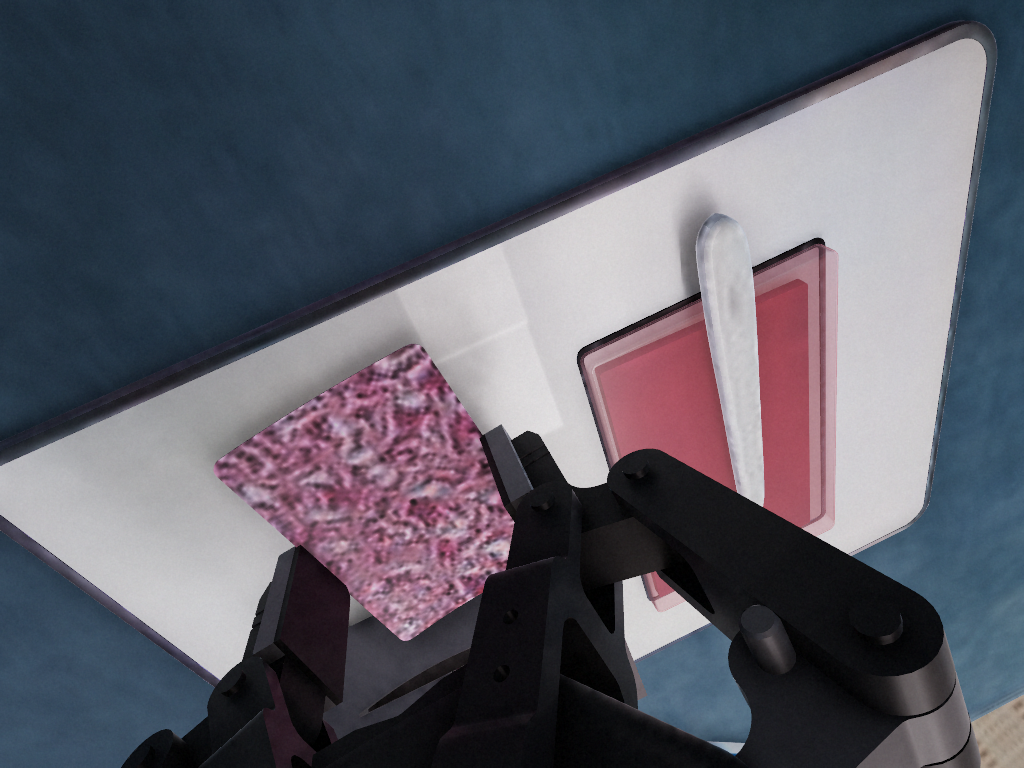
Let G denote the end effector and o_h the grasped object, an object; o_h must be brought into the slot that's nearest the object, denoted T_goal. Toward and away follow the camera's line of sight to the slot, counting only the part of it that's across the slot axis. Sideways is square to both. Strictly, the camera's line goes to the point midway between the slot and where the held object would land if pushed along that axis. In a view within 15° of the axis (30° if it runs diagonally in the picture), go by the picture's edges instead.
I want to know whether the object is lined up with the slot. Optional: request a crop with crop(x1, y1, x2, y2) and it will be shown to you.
crop(160, 268, 660, 768)
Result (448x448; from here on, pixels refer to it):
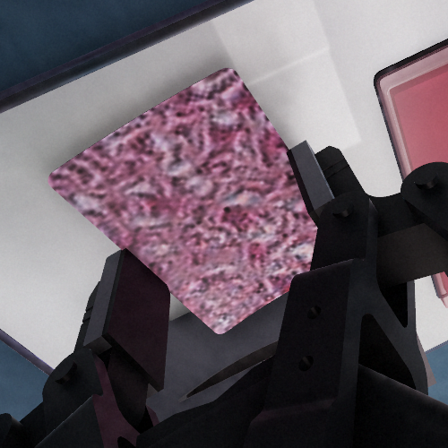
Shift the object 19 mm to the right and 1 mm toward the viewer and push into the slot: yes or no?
No. That move goes the wrong way. Swing the object's back end 5.8° to the right and 4.3° toward the viewer, pivoting on its leading end. Shift the object 19 mm to the left and 1 mm toward the viewer. Then slide it straight in.
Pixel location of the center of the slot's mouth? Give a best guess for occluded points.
[261, 354]
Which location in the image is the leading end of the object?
[289, 293]
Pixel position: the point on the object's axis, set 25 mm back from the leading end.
[253, 252]
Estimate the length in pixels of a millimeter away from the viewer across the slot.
2.5
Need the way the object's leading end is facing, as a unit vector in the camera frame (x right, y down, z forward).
[0.43, 0.71, 0.56]
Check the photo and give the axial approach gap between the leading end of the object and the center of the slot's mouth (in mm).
16
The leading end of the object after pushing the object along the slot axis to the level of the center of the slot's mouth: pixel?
[304, 316]
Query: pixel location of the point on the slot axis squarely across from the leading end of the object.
[244, 332]
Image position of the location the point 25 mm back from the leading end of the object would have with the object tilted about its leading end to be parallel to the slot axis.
[262, 250]
